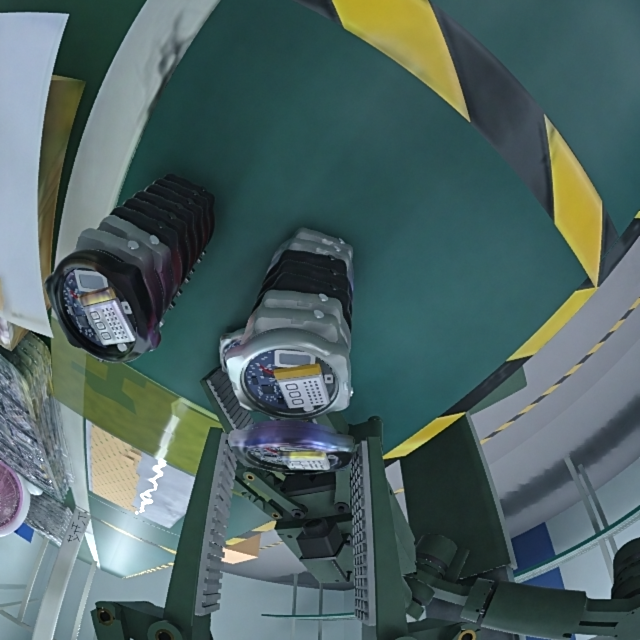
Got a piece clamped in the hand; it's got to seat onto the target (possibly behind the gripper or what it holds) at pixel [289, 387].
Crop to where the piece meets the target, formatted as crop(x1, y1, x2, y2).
crop(140, 280, 400, 540)
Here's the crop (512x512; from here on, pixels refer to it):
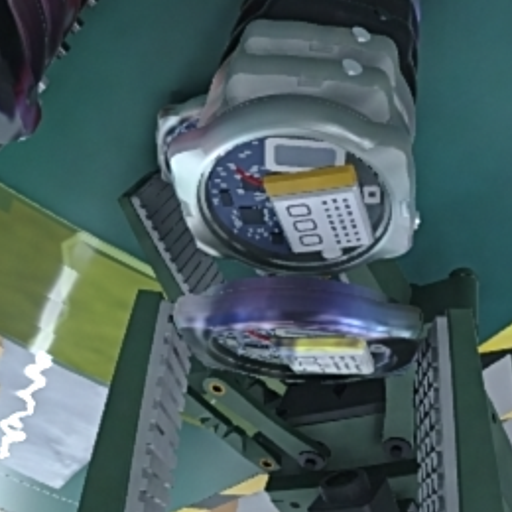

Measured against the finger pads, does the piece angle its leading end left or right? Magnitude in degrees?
0 degrees

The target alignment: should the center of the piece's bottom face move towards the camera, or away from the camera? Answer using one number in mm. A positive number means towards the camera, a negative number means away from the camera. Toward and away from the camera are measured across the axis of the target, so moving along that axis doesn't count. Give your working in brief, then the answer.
Leading end at [302, 314], target at [293, 212]
Gap along the axis ≈ 10.2 mm
Pushed straight on, it lands at [306, 276]
Its miss has a component of 61.5 px away from the camera
Scale that way ≈ 3.18 px/mm
Offset = 61.5 / 3.18 = 19.3 mm
Answer: +19.3

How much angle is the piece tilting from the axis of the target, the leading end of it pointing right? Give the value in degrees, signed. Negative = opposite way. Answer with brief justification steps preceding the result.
Leading end at [302, 314]
10 mm back along its center line: [299, 361]
If it were straight, that would be at [298, 356]
The difference has a component of 2.0 px right
At about 5.17 px/mm, that's 2.0 / 5.17 = 0.4 mm
Its tail end leans asin(0.4 / 10) = 2° that way, so its leading end points left
Answer: -2

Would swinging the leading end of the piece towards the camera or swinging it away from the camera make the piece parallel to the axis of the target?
Away

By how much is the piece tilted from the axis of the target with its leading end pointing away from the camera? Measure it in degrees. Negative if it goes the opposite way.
-15
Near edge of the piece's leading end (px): [310, 273]
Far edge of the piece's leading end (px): [296, 344]
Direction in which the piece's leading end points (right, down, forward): [0.02, -0.75, 0.67]
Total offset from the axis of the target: 19.7 mm
